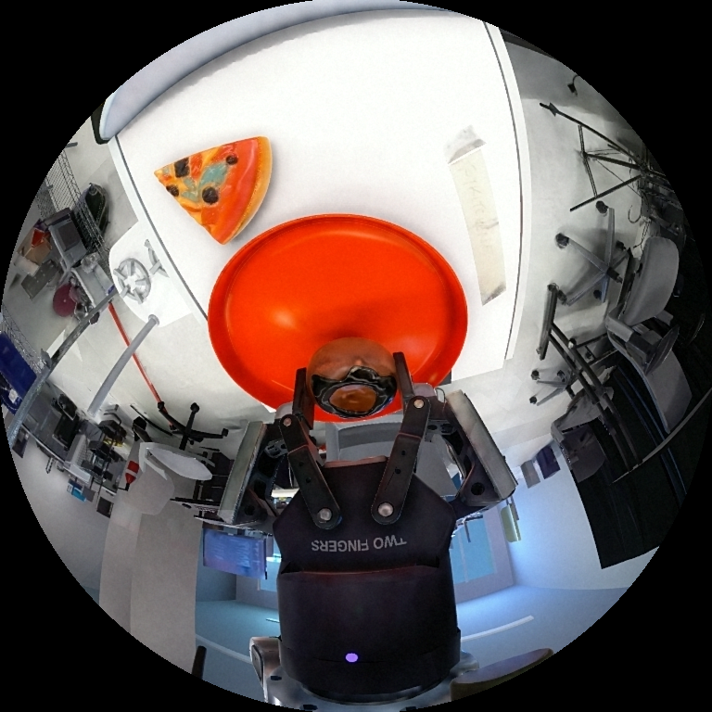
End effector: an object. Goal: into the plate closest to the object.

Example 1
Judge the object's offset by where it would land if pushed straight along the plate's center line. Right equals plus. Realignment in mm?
-9 mm

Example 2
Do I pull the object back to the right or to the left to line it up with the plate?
left

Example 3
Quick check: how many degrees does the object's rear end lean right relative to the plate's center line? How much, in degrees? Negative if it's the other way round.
0

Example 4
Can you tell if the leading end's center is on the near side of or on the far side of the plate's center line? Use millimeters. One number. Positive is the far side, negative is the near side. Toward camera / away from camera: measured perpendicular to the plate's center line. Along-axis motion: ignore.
9

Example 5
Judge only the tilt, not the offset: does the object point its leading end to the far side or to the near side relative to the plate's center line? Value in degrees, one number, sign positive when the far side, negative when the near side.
-1
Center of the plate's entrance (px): (337, 351)
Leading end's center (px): (351, 368)
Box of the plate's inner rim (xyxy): [210, 216, 464, 421]
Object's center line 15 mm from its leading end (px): (352, 385)
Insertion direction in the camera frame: [-0.05, -0.68, 0.73]
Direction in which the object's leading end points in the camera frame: [-0.06, -0.69, 0.72]
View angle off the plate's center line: 42°
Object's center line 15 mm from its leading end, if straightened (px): (352, 385)
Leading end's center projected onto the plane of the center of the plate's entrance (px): (351, 360)
